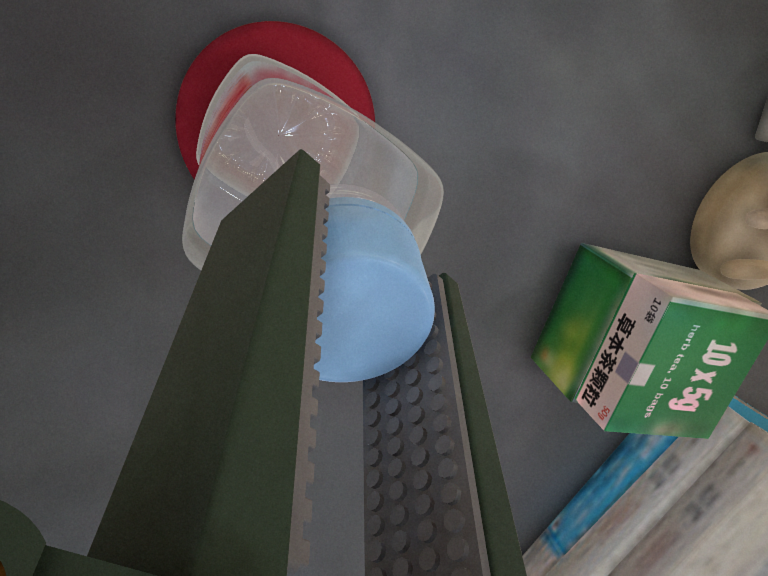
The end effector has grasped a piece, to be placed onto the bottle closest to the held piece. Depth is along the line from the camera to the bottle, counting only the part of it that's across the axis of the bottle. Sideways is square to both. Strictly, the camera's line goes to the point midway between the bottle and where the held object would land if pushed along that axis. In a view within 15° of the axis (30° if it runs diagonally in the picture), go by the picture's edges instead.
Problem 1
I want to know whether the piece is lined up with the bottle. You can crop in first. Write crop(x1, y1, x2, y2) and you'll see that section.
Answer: crop(130, 90, 450, 410)
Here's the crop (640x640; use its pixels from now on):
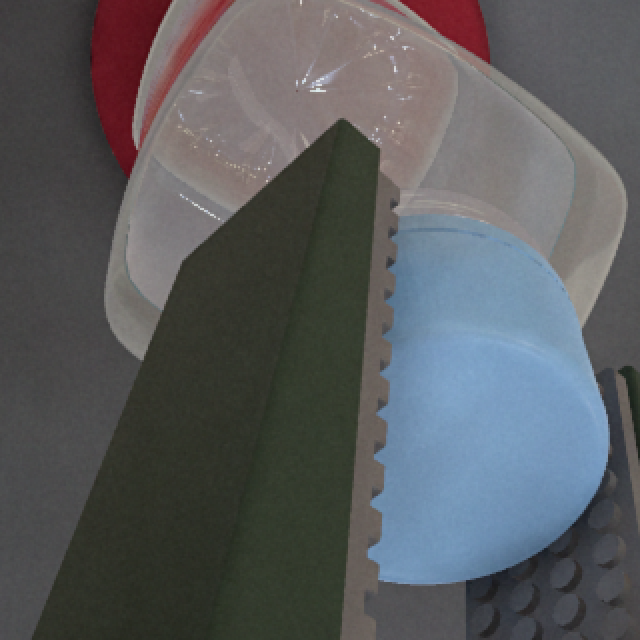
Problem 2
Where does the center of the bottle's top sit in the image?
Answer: [417, 342]
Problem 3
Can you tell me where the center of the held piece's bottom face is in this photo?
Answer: [423, 349]
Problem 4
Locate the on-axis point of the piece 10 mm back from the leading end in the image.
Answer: [433, 410]
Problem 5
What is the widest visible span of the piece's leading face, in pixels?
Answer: 310
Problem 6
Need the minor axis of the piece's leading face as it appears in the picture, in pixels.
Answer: 252
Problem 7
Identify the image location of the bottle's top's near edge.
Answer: [351, 205]
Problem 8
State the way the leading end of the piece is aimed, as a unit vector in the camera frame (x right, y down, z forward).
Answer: [-0.15, -0.61, 0.78]
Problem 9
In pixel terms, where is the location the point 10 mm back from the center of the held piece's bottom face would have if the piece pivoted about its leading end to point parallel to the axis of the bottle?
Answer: [443, 390]
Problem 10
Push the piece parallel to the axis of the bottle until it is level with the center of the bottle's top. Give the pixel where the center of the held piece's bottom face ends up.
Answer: [410, 322]
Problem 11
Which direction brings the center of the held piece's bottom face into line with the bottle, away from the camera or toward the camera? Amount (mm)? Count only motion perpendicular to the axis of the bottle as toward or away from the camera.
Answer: 2.5 mm away
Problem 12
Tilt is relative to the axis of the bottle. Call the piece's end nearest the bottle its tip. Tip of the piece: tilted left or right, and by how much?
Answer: Right by 10°
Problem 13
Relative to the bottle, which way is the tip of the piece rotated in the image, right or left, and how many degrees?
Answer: Right, 10 degrees
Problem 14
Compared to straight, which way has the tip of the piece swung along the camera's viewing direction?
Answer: Toward the camera
